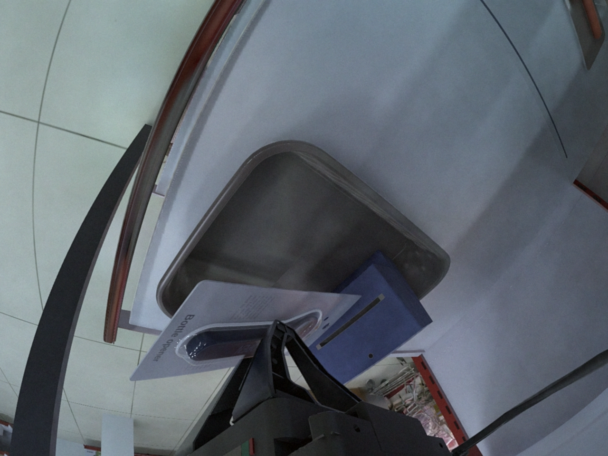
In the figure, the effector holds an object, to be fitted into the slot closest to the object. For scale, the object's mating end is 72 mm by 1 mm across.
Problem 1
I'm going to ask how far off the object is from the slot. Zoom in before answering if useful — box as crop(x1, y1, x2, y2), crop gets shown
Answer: crop(90, 90, 440, 440)
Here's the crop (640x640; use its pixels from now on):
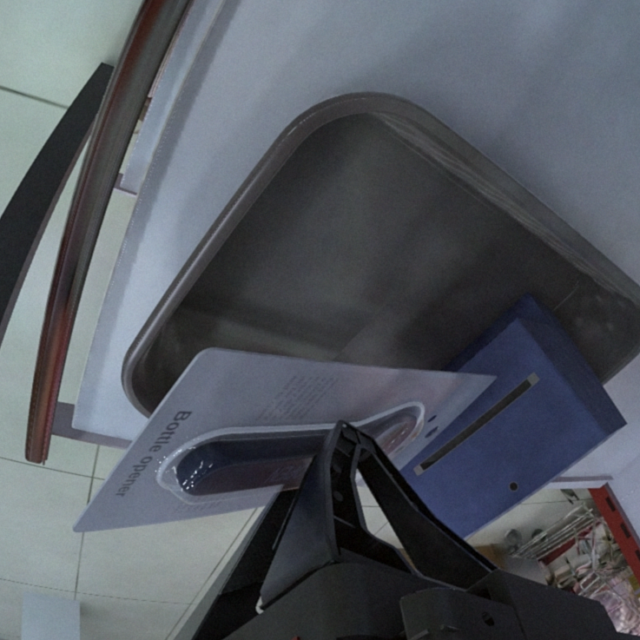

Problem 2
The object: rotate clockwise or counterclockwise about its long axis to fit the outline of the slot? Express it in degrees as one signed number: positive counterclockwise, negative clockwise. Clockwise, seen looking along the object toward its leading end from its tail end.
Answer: -5

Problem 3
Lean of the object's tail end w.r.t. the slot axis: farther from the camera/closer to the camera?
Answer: closer

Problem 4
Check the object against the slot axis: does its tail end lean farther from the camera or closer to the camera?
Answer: closer

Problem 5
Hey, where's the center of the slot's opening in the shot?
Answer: x=473, y=428

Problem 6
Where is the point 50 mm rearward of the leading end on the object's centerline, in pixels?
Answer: x=387, y=438

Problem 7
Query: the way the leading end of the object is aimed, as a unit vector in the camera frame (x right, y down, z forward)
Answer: [0.49, 0.22, 0.84]

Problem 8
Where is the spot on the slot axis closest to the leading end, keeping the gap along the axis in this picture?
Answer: x=443, y=434

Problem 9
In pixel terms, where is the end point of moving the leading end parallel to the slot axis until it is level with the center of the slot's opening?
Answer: x=472, y=424

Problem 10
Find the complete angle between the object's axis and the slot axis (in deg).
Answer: 4°
